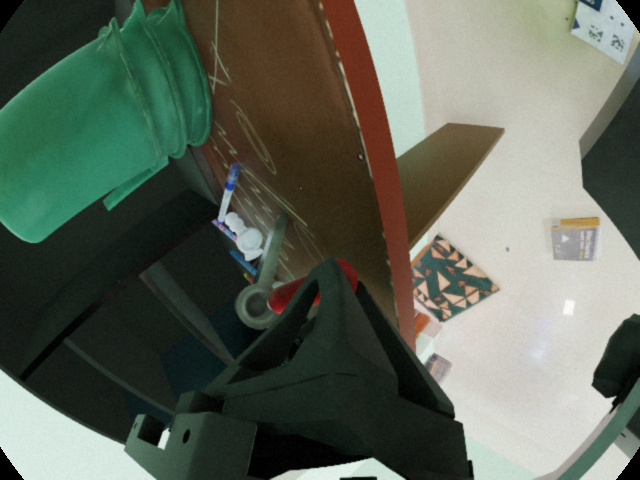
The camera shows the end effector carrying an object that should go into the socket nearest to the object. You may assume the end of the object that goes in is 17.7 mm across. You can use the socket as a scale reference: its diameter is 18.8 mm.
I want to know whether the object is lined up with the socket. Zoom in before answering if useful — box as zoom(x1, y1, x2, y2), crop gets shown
zoom(210, 240, 310, 340)
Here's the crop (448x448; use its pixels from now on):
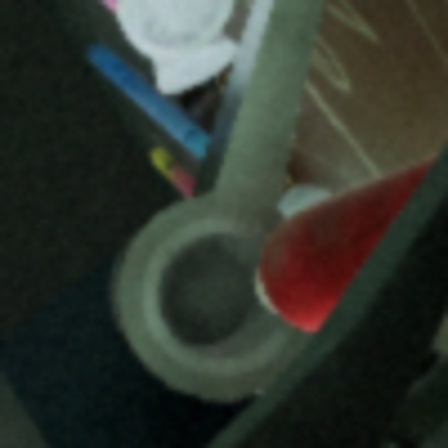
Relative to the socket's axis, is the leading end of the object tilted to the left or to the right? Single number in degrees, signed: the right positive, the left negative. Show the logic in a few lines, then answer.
Leading end at (279, 284)
10 mm back along its center line: (318, 270)
If it were straight, that would be at (291, 284)
The difference has a component of 28.5 px to the right
At about 7.14 px/mm, that's 28.5 / 7.14 = 4.0 mm
Its back end leans asin(4.0 / 10) = 24° that way, so its leading end points to the left
Final answer: -24
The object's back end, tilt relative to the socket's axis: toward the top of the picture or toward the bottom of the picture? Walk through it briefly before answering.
Leading end at (279, 284)
10 mm back along its center line: (318, 270)
If it were straight, that would be at (291, 284)
The difference has a component of 14.6 px toward the top of the picture
At about 7.23 px/mm, that's 14.6 / 7.23 = 2.0 mm
Its back end leans asin(2.0 / 10) = 12° that way, so its leading end points toward the bottom of the picture
Final answer: up
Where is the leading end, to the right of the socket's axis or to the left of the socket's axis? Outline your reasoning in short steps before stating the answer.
Leading end at (279, 284), socket at (221, 296)
Gap along the axis ≈ 4.8 mm
Pushed straight in, it lands at (274, 284)
Its miss has a component of 52.1 px to the right
Scale that way ≈ 6.67 px/mm
Offset = 52.1 / 6.67 = 7.8 mm
Final answer: right
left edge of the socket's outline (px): (157, 294)
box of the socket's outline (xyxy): [158, 233, 284, 359]
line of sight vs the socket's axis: 7 degrees
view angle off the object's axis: 35 degrees
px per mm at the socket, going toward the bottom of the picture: 6.7
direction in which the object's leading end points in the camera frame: [-0.68, 0.37, 0.64]
